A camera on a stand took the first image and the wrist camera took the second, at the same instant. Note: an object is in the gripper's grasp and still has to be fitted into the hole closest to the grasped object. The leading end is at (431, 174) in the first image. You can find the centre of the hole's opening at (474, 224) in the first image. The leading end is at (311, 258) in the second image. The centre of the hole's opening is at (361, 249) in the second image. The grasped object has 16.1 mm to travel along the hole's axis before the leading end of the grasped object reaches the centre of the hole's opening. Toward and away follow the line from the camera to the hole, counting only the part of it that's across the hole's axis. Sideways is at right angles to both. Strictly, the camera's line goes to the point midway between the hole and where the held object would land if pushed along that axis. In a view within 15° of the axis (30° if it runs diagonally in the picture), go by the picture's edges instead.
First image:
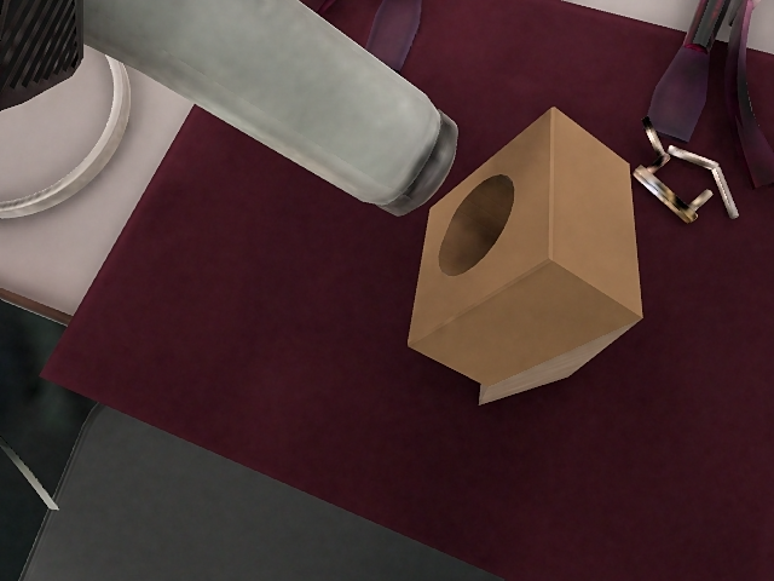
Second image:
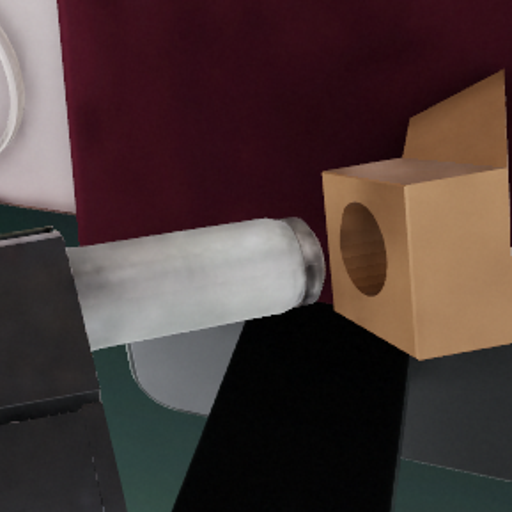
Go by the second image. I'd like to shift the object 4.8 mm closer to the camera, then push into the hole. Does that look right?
Not yet. That move goes the wrong way. Shift the object 4.8 mm farther from the camera. Then push it straight in.
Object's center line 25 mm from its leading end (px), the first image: (333, 109)
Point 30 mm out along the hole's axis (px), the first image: (364, 156)
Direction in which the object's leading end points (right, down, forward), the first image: [0.81, 0.44, 0.38]
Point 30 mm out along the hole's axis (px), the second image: (254, 268)
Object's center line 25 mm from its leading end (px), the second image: (219, 274)
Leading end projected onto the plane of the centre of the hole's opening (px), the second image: (369, 248)
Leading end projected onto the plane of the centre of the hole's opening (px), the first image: (488, 210)
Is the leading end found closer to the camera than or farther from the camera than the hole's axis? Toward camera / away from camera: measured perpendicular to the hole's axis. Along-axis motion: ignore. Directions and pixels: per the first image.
Closer
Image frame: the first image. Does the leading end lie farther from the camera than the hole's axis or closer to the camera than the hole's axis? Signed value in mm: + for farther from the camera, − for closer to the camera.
-2.2
